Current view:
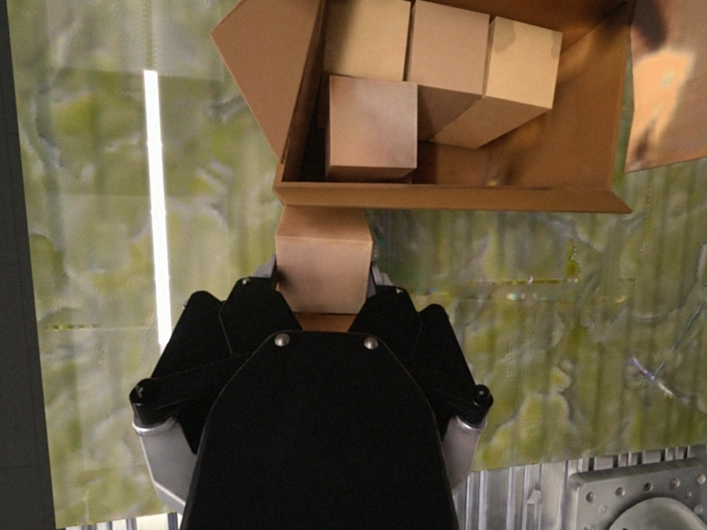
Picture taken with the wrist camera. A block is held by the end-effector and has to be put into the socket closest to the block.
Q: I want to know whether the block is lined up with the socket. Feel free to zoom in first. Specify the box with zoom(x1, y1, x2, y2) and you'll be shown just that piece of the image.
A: zoom(240, 180, 430, 370)
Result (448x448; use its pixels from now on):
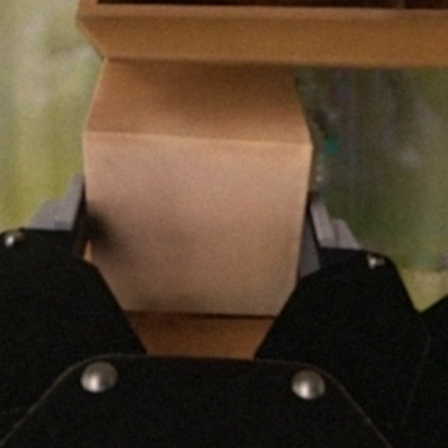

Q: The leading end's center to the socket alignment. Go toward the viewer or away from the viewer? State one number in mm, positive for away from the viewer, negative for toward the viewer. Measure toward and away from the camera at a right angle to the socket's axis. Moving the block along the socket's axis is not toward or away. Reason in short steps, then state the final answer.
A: Leading end at x=194, y=252, socket at x=194, y=269
Gap along the axis ≈ 9.1 mm
Pushed straight in, it lands at x=193, y=276
Its miss has a component of 7.4 px toward the viewer
Scale that way ≈ 1.51 px/mm
Offset = 7.4 / 1.51 = 4.9 mm
Final answer: 4.9

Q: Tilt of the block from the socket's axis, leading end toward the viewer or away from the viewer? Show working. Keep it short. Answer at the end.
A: If it were straight, the block would be seen about 62° from end-on
It's seen about 53° from end-on
Its back end leans 62 - 53 = 9° toward the viewer, so its leading end points away from the viewer
Final answer: away

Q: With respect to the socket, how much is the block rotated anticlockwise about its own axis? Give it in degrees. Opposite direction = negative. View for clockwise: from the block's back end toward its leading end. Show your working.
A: Across its leading end, its midline runs from x=104, y=249 to x=281, y=255
Matched to the socket, that would run from x=104, y=252 to x=281, y=252
So it's rolled about 3° clockwise
Final answer: -3

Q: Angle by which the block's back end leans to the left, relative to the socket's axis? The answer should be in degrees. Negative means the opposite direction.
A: 0

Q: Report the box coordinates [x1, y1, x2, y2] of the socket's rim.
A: [99, 227, 296, 320]

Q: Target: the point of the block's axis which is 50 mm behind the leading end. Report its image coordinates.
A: x=201, y=113

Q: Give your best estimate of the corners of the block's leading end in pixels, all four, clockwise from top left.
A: x=113, y=199, x=273, y=205, x=291, y=316, x=92, y=312

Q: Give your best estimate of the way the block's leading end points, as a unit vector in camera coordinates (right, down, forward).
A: [-0.10, 0.84, 0.54]

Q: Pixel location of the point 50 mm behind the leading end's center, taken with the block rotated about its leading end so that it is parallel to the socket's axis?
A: x=203, y=103

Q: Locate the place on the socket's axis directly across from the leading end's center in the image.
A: x=196, y=245
